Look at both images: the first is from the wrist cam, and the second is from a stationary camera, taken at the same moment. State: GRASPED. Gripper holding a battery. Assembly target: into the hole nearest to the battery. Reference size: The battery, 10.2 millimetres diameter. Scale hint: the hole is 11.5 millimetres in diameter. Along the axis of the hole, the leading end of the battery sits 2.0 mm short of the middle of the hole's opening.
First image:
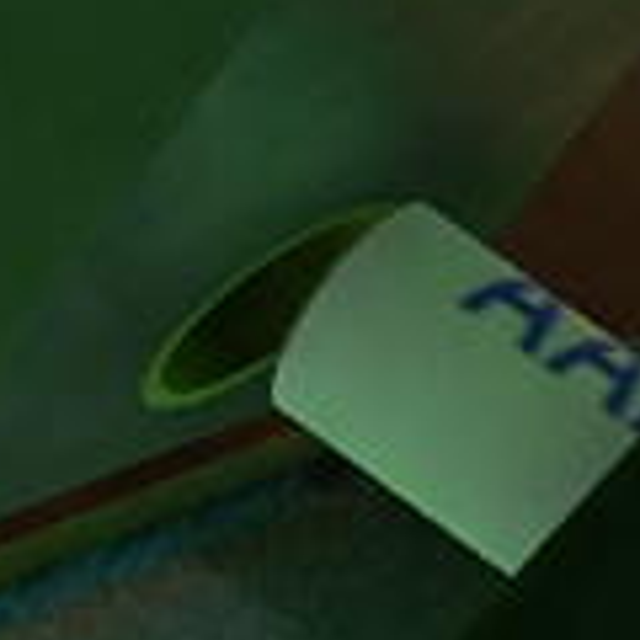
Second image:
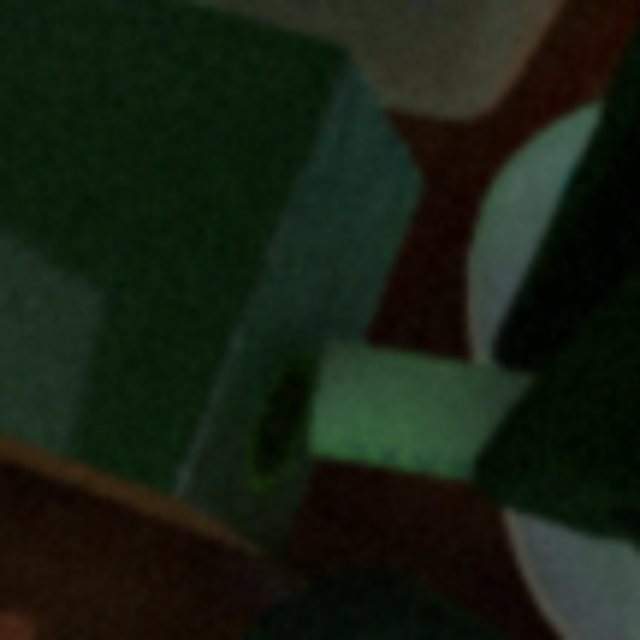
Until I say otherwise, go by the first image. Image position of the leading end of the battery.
(341, 297)
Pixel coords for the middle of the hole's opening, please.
(276, 305)
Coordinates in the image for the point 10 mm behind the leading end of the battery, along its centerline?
(534, 437)
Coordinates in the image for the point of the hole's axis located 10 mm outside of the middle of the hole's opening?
(417, 492)
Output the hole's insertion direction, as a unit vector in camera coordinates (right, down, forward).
[-0.61, -0.78, 0.15]
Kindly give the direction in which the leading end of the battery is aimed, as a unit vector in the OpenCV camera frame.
[-0.81, -0.58, 0.11]
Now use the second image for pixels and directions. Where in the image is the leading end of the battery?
(315, 395)
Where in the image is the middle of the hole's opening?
(281, 421)
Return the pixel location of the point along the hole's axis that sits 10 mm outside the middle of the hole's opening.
(382, 456)
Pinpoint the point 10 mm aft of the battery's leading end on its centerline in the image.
(424, 414)
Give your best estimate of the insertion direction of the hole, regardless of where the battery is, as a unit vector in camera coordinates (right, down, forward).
[-0.90, -0.34, 0.27]
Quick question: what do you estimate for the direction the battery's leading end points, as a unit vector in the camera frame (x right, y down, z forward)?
[-0.98, -0.17, 0.06]
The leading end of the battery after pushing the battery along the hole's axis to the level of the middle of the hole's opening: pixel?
(295, 388)
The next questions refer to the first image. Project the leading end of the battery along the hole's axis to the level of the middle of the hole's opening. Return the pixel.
(313, 260)
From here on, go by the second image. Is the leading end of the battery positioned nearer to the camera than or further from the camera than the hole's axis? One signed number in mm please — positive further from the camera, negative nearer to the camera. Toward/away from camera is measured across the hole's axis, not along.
1
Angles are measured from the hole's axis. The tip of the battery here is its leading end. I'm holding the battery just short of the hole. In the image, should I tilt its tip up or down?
Up
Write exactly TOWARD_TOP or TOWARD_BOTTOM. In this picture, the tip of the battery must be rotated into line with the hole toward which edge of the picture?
TOWARD_TOP
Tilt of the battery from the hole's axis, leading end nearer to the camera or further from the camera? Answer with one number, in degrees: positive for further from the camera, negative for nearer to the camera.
-13
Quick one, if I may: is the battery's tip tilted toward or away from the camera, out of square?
Toward
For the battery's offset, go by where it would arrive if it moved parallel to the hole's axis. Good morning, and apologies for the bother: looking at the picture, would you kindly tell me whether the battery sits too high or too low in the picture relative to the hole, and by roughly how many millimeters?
Too high, by 3 mm
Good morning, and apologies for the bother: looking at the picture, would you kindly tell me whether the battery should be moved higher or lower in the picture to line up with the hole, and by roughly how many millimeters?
Lower, by 3 mm
